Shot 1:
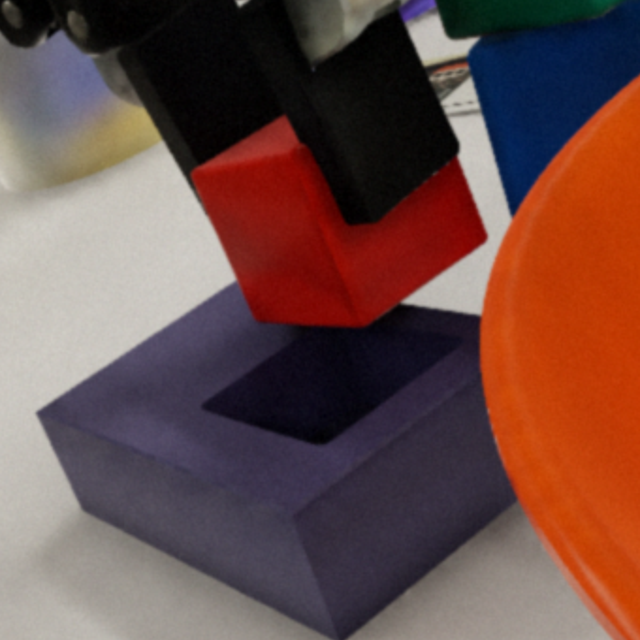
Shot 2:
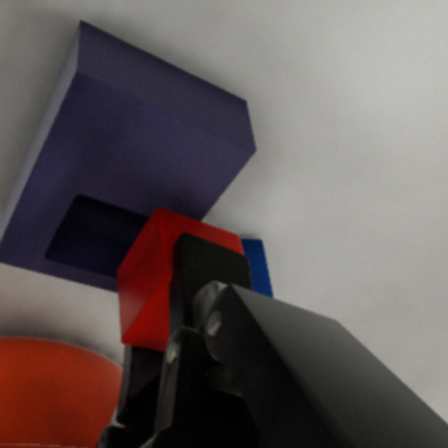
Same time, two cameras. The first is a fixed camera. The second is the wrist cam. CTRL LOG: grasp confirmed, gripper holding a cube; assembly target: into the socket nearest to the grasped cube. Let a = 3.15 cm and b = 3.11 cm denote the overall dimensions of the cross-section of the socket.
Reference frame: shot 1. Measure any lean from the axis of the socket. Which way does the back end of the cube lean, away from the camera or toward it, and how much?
Away from the camera, 4.9 degrees.

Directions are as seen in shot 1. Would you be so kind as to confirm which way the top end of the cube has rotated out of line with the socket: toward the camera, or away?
Away

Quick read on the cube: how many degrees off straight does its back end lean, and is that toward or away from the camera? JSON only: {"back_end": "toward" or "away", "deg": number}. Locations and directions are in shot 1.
{"back_end": "away", "deg": 4.9}

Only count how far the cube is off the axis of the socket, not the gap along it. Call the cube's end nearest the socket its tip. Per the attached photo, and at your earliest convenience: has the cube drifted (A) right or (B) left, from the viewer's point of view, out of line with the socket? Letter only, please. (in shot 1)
A

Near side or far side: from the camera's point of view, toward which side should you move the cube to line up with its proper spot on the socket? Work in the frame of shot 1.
Near side

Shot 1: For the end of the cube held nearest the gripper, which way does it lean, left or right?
left

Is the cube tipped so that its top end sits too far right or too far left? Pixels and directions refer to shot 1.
left
